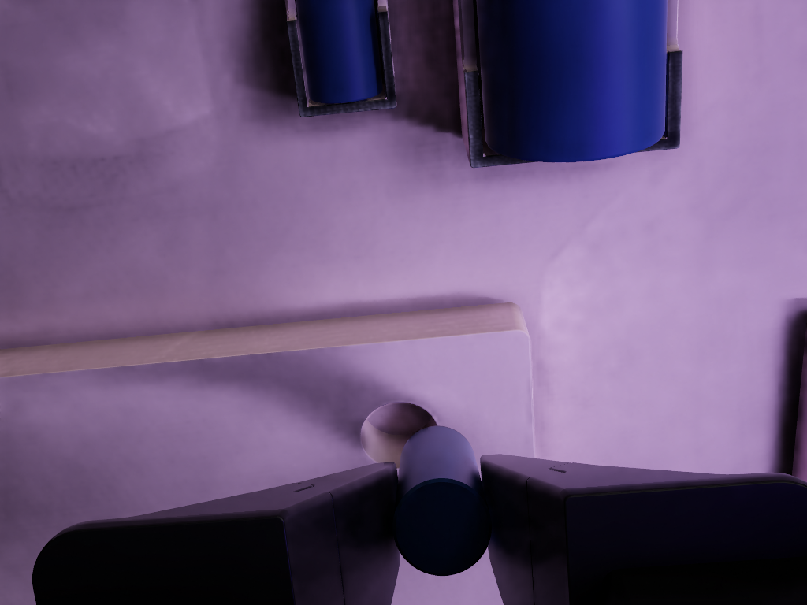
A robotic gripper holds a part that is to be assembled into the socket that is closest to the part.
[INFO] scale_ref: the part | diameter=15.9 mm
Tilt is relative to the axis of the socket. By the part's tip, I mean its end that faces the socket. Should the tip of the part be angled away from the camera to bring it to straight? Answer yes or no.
no
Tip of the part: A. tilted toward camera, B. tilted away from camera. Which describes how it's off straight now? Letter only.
B
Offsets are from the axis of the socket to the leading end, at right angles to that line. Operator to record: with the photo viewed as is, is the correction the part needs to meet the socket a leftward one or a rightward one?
Leftward
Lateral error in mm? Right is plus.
7.9 mm
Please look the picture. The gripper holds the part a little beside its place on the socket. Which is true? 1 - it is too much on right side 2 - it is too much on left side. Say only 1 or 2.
1
